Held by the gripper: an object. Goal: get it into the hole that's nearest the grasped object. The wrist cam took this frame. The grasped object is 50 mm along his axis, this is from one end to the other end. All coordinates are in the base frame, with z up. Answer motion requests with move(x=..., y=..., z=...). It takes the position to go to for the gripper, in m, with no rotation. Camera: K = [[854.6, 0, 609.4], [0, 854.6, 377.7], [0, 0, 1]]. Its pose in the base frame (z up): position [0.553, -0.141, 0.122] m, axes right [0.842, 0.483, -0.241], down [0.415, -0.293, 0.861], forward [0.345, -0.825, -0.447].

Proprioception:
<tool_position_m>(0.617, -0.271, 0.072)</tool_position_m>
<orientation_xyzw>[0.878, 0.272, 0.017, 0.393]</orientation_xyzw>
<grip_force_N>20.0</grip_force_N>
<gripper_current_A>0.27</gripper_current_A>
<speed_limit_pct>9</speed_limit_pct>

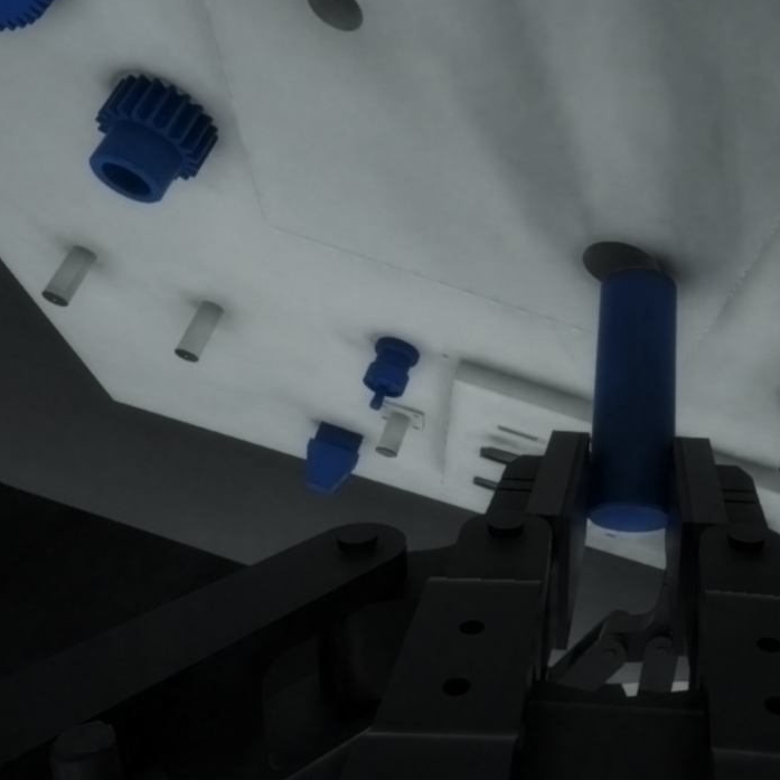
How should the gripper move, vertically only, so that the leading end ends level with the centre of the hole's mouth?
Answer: move(x=0.617, y=-0.271, z=0.068)

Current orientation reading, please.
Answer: [0.878, 0.272, 0.017, 0.393]
